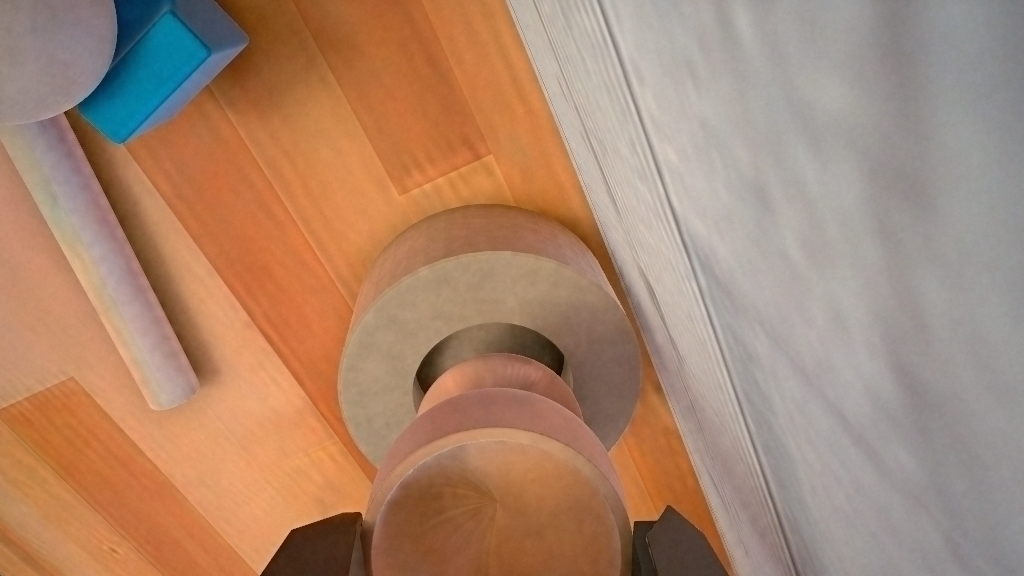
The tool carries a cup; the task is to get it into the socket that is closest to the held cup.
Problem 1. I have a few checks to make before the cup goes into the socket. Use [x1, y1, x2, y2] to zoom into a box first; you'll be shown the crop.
[270, 176, 670, 576]
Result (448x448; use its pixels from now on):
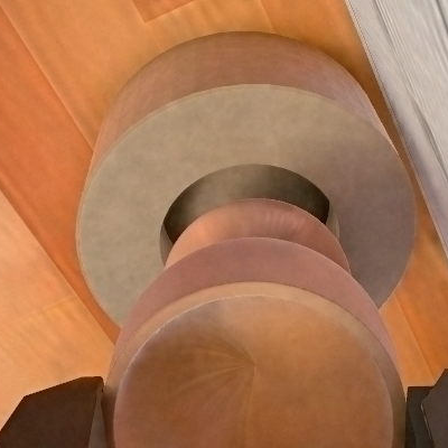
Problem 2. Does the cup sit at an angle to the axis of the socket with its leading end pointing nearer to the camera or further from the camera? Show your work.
If it were straight, the cup would be seen about 39° from end-on
It's seen about 21° from end-on
Its tail end leans 39 - 21 = 18° nearer to the camera, so its leading end points further from the camera
So: further
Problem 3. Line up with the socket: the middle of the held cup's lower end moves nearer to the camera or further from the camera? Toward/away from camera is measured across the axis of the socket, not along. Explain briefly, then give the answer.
Leading end at (257,287), socket at (250,242)
Gap along the axis ≈ 13.1 mm
Pushed straight in, it lands at (253,253)
Its miss has a component of 11.0 px further from the camera
Scale that way ≈ 3.36 px/mm
Offset = 11.0 / 3.36 = 3.3 mm
So: nearer
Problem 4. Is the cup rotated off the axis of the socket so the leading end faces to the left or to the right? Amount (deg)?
3° right
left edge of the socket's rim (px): (160,253)
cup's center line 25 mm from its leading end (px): (256,335)
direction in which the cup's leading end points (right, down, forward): [-0.01, -0.15, 0.99]
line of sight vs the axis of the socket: 35°
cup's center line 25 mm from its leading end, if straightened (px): (266,368)
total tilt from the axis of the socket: 18°
